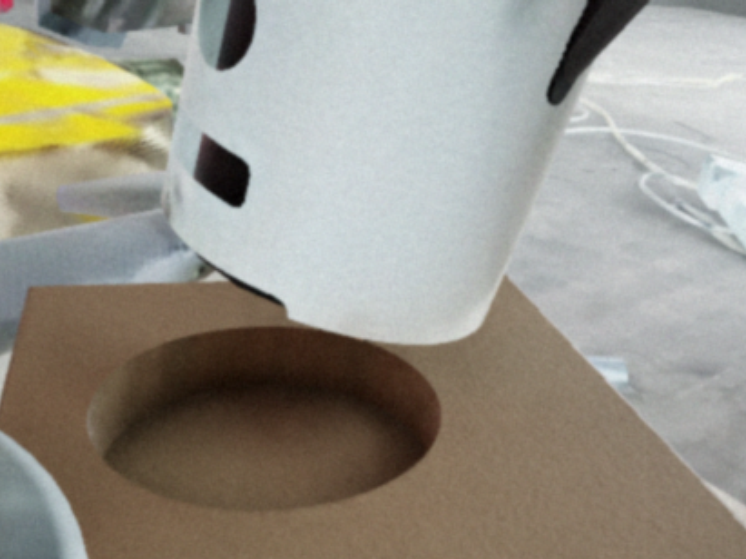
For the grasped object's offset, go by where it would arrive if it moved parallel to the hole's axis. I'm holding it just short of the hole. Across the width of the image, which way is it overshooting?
To the right.

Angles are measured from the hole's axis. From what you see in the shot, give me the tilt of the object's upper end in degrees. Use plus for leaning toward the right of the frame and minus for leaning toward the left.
12°

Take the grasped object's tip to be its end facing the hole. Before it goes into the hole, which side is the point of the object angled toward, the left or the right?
It's angled toward the left.

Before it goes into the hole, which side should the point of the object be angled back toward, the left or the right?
It should be angled back toward the right.

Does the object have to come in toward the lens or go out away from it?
in
